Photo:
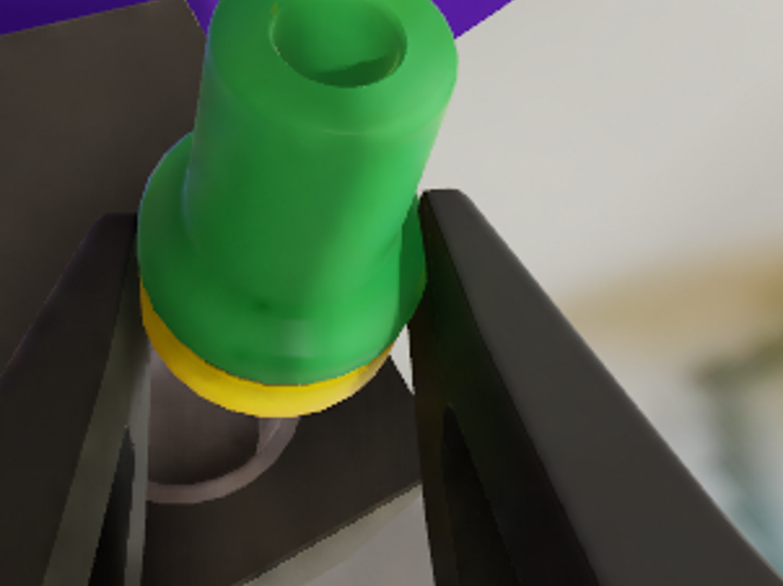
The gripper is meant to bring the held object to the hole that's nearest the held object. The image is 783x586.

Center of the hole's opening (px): (181, 362)
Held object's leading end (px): (270, 285)
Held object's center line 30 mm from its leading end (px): (333, 47)
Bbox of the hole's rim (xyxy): [64, 258, 292, 484]
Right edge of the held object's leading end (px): (398, 329)
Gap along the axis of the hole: 21.8 mm
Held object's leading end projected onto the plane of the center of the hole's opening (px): (229, 380)
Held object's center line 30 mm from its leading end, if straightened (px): (368, 61)
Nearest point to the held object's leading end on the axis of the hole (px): (212, 263)
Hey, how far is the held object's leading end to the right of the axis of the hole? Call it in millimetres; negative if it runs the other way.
+5.2
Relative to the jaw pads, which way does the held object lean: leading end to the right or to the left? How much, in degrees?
Left, 7°
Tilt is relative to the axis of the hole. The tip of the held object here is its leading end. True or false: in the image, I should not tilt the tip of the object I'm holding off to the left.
False
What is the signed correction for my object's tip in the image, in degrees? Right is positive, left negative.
-4°
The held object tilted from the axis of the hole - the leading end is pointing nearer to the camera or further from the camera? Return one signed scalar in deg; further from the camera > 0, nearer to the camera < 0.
0
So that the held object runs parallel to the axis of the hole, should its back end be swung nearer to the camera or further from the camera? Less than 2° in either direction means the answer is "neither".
neither
